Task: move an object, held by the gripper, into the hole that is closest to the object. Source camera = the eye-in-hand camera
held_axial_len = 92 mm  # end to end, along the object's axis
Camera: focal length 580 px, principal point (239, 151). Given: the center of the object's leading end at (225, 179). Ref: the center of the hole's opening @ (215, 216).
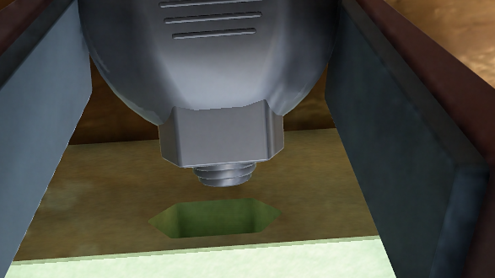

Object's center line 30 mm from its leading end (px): (212, 13)
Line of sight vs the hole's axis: 70 deg
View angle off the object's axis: 72 deg
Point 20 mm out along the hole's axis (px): (208, 117)
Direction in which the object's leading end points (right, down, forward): [0.07, 0.96, 0.26]
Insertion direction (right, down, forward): [0.05, 0.97, 0.24]
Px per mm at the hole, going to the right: 5.1
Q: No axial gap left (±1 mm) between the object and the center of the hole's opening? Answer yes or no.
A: No
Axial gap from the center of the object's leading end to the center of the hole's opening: 9.2 mm
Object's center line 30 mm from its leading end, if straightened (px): (214, 12)
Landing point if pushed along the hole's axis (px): (228, 225)
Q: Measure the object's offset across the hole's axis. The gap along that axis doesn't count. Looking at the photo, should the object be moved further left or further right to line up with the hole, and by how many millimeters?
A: Further left, 2.3 mm
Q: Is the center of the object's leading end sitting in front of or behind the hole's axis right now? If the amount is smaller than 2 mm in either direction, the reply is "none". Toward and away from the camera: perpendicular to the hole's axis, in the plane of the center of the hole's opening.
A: In front
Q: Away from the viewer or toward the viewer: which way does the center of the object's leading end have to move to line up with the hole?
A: Away
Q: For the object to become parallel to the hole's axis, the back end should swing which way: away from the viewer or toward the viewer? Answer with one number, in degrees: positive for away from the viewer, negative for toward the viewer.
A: 1
